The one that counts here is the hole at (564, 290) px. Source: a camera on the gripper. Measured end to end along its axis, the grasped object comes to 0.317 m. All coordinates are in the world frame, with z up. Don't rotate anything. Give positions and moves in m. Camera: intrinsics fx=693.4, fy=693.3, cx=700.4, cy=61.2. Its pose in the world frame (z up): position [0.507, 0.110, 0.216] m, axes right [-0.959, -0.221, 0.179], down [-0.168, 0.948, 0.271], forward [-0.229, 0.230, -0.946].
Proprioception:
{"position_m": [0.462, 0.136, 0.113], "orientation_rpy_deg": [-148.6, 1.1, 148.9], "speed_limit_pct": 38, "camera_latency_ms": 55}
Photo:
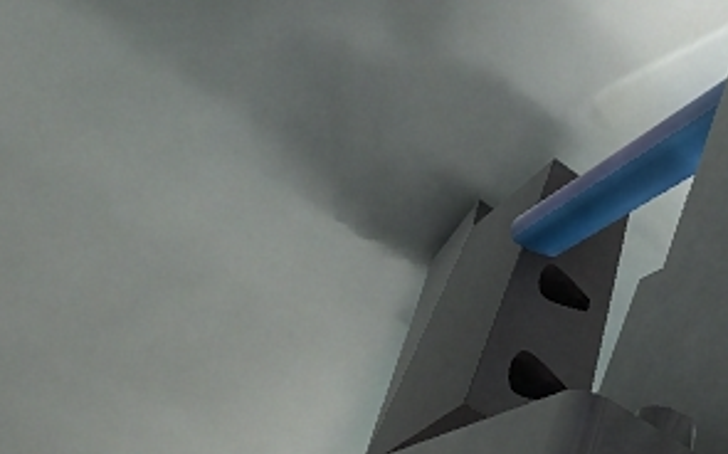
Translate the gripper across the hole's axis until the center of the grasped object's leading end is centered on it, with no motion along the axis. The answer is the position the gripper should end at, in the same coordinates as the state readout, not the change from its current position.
[0.452, 0.145, 0.118]
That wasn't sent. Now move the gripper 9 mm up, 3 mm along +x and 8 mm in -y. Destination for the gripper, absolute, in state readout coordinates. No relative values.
[0.465, 0.128, 0.122]
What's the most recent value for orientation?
[-148.6, 1.1, 148.9]
